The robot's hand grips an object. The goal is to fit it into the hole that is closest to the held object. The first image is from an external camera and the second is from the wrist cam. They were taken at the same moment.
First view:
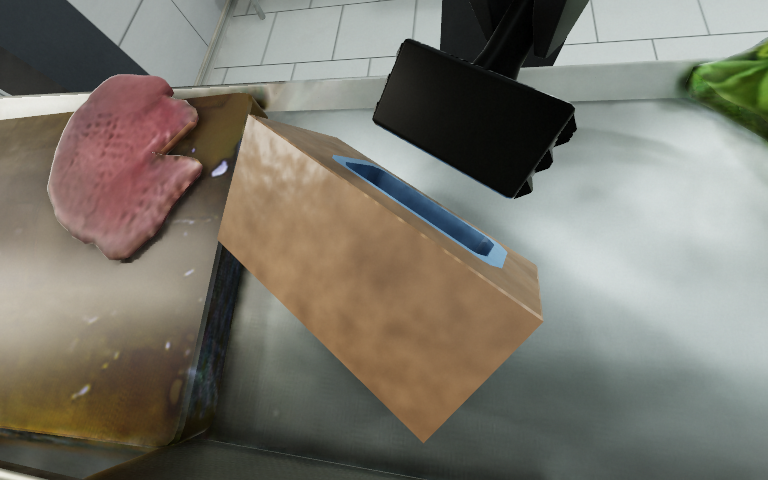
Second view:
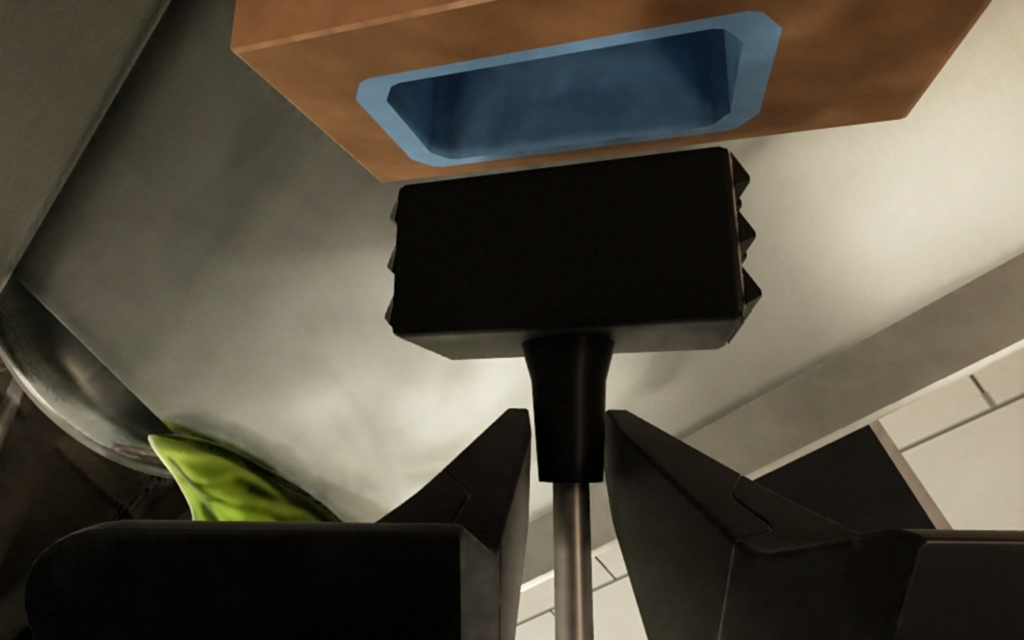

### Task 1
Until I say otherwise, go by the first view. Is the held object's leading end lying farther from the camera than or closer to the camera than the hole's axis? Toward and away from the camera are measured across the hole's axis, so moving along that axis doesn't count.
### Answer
Farther
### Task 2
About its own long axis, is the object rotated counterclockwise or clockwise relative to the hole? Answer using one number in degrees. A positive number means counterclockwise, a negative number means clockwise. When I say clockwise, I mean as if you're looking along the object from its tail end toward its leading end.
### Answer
-1.1
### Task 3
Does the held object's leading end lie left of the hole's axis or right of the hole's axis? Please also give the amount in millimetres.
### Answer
Right, 0.2 mm
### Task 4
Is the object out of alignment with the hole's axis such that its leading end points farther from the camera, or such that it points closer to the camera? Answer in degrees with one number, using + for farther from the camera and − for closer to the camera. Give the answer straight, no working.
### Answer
+0.8
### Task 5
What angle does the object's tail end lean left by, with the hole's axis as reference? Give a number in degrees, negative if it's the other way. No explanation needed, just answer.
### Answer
+1.1
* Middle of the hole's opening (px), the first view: [419, 203]
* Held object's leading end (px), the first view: [445, 160]
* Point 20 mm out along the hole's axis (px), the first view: [445, 159]
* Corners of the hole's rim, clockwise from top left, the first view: [339, 160], [377, 166], [495, 243], [485, 259]
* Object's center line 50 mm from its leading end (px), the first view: [525, 15]
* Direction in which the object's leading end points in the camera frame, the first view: [-0.43, 0.81, 0.40]
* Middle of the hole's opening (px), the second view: [560, 106]
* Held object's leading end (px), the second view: [564, 197]
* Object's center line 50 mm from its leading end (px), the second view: [570, 452]
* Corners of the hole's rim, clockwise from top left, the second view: [374, 87], [746, 22], [728, 124], [438, 161]
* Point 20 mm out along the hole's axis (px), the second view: [561, 197]
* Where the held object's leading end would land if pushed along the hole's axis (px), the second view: [563, 111]
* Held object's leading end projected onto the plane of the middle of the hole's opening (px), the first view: [420, 202]
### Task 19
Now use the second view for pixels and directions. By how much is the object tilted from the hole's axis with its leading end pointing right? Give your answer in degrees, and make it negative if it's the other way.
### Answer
-0.6
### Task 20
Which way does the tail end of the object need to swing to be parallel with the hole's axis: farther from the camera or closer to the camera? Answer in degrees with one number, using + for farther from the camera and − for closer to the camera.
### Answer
+1.2
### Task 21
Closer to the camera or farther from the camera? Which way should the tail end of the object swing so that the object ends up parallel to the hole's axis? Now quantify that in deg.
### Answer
Farther, 1.2 degrees
